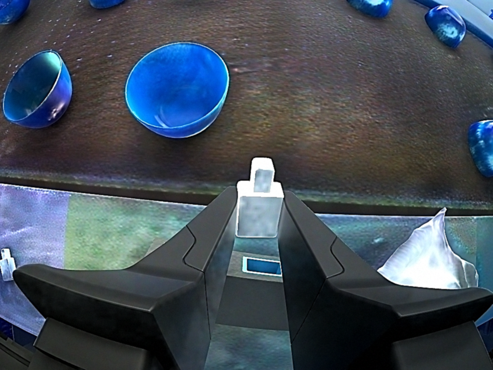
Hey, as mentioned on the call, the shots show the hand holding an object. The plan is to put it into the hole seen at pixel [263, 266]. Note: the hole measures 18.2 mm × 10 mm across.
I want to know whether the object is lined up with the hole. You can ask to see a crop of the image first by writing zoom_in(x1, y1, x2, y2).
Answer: zoom_in(160, 100, 400, 340)
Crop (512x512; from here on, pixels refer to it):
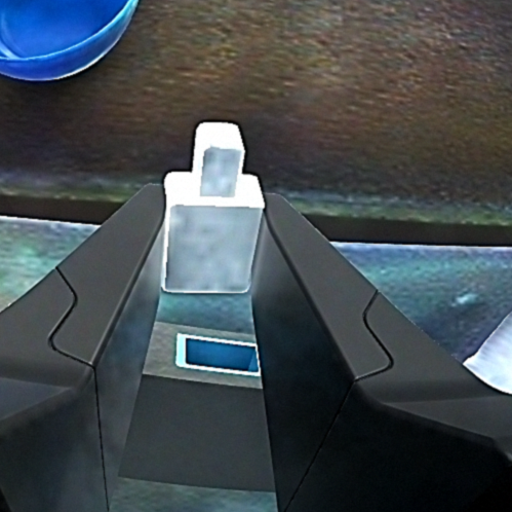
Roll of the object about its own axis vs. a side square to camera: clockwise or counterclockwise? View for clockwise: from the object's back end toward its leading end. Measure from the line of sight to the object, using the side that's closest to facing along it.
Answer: Counterclockwise
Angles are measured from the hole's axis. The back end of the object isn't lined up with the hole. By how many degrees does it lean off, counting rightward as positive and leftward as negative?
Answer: -3°
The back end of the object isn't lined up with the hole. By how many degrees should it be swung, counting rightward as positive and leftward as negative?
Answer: +3°
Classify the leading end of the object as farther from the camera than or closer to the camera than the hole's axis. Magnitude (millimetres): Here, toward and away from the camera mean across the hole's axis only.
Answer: Closer, 13.3 mm
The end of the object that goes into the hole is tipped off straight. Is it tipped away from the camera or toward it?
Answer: away
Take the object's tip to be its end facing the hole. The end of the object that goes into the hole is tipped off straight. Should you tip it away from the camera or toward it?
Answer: toward
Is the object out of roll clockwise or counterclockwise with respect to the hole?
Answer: Counterclockwise
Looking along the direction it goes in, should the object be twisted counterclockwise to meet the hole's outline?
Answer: No.
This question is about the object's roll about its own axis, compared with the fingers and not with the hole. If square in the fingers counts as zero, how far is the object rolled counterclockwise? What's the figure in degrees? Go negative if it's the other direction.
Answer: +5
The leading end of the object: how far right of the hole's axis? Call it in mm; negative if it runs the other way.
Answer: -8.0
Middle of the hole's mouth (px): (221, 355)
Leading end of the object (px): (203, 278)
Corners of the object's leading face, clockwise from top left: (160, 262), (243, 263), (249, 294), (160, 293)
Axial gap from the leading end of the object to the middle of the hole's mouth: 29.3 mm
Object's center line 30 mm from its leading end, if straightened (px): (235, 134)
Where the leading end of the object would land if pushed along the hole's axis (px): (179, 382)
